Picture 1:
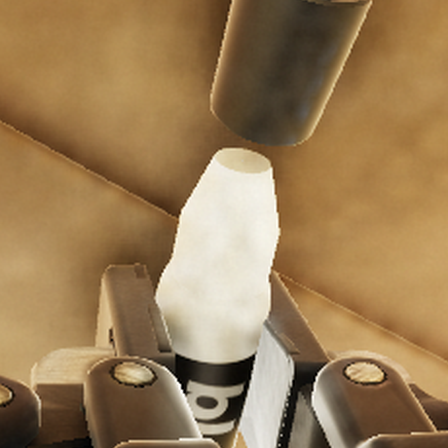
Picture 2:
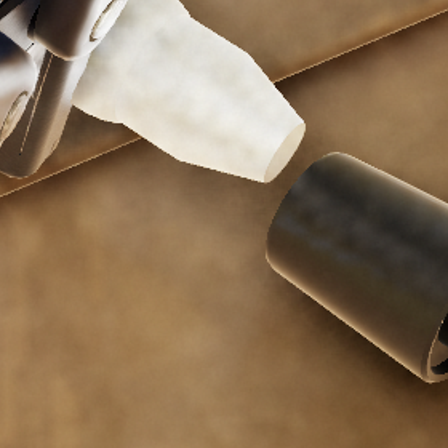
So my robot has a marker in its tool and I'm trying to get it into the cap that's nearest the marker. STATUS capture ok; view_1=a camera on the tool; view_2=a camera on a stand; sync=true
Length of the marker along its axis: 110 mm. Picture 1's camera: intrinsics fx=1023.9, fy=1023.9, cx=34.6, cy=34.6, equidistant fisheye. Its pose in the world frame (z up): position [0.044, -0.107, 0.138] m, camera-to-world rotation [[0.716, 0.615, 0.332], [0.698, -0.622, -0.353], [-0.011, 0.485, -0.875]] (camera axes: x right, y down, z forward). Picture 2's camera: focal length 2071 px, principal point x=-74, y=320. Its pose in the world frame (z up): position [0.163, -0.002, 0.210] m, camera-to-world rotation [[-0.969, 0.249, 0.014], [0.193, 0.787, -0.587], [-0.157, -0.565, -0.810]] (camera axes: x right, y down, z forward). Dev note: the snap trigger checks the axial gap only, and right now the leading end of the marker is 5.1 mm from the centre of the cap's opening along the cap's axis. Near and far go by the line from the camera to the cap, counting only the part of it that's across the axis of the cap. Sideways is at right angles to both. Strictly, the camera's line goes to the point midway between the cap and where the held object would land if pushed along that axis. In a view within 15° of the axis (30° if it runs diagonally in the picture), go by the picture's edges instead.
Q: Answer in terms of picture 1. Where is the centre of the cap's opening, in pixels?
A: x=261, y=114

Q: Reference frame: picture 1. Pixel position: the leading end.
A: x=242, y=160

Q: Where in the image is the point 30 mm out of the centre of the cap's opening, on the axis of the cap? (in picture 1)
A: x=205, y=272

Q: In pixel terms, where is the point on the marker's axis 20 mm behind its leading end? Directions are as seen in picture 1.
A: x=217, y=281

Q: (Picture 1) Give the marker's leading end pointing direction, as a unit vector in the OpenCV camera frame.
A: [0.10, -0.94, -0.32]

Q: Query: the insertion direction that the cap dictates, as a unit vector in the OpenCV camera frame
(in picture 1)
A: [0.18, -0.86, -0.48]

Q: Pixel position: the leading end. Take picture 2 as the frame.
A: x=284, y=153

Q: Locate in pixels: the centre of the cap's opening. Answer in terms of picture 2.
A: x=308, y=211

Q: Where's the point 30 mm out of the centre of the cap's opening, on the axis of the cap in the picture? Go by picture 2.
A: x=111, y=90

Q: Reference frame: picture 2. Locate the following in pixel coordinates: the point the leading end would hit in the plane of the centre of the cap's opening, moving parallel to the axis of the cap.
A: x=320, y=174

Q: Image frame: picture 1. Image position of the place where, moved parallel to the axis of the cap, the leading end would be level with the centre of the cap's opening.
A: x=253, y=130

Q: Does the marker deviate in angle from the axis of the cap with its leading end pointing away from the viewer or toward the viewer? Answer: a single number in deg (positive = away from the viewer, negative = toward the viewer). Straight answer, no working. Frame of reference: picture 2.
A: 11

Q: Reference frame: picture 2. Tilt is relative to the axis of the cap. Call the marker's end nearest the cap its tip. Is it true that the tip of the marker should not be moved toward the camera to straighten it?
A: No

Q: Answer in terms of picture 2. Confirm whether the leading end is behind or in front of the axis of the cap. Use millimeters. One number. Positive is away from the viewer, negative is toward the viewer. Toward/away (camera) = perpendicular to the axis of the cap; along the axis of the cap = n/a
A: -2.9

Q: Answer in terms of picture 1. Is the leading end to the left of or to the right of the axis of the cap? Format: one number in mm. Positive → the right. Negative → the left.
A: -0.4

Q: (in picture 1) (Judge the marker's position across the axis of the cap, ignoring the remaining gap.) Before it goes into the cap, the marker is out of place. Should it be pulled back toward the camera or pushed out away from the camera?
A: Pushed out

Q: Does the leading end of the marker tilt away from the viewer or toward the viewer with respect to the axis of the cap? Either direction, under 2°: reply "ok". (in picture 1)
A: Away

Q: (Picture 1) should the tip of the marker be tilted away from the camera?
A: no
